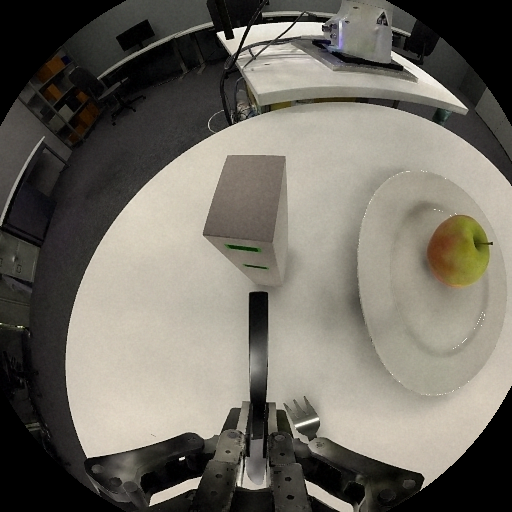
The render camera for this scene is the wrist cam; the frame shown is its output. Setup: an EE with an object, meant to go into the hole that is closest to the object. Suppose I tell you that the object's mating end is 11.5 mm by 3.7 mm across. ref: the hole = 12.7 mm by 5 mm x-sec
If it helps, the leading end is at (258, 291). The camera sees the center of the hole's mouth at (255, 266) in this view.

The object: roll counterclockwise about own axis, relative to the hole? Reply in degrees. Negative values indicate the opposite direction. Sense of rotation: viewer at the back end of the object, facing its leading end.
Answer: -21

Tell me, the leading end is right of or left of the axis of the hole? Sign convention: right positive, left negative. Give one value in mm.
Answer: 4.0

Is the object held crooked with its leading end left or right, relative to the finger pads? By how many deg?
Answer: left, 1°

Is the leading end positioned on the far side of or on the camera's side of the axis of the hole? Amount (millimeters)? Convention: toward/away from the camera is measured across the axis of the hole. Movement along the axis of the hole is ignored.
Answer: Unclear from this view: somewhere between 8.0 mm to the camera's side and 5.0 mm to the far side. A closer look or another angle would help.

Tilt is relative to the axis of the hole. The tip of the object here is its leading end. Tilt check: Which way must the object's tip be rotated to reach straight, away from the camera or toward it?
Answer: The tip must be rotated 11° away from the camera.

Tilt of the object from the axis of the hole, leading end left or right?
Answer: left
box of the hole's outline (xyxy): [244, 264, 267, 269]
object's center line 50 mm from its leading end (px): (257, 369)
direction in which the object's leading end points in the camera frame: [0.01, -1.00, 0.06]
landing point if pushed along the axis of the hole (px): (262, 268)
